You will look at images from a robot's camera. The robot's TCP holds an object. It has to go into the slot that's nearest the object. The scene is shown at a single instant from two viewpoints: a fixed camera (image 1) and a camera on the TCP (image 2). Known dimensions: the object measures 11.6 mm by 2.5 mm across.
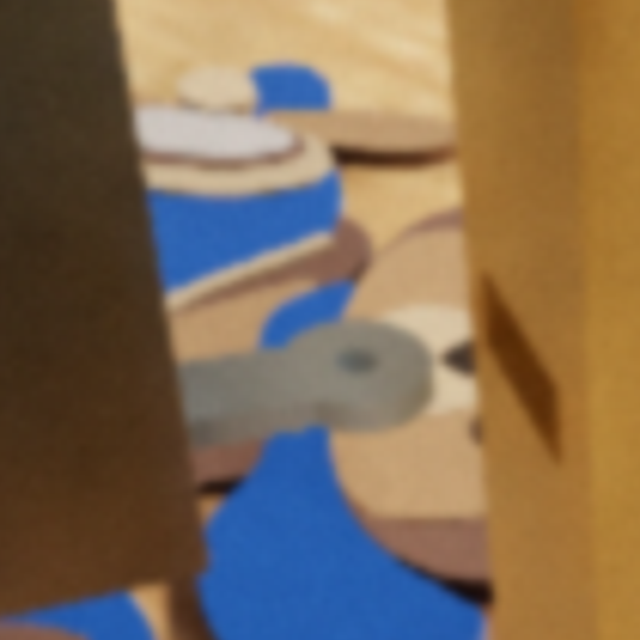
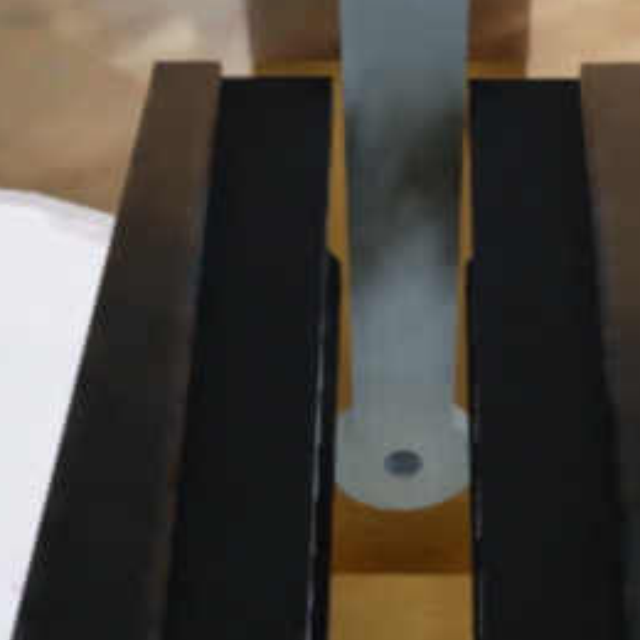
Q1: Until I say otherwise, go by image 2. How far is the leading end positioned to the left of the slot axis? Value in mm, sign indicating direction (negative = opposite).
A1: 0

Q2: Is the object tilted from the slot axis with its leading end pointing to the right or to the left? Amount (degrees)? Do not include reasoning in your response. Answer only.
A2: 0 degrees

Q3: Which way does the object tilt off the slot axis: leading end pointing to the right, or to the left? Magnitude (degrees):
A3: 0 degrees

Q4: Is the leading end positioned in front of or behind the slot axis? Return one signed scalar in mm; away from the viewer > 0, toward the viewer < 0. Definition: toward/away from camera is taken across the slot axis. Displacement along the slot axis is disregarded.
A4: -2

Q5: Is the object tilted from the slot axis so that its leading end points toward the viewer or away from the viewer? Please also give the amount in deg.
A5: 1 degree away

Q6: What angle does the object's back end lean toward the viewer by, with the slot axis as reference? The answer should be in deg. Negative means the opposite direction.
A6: 1
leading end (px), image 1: [430, 362]
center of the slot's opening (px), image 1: [521, 367]
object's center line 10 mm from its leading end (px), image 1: [304, 384]
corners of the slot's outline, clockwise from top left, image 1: [482, 265], [557, 388], [561, 471], [488, 347]
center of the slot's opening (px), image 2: [399, 537]
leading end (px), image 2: [402, 498]
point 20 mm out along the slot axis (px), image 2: [399, 371]
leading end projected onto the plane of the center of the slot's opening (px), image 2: [402, 555]
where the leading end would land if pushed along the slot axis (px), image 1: [518, 344]

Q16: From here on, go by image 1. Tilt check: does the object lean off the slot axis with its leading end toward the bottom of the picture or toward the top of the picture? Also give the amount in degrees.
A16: 1 degree down

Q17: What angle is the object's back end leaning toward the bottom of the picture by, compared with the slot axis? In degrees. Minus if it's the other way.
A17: -1
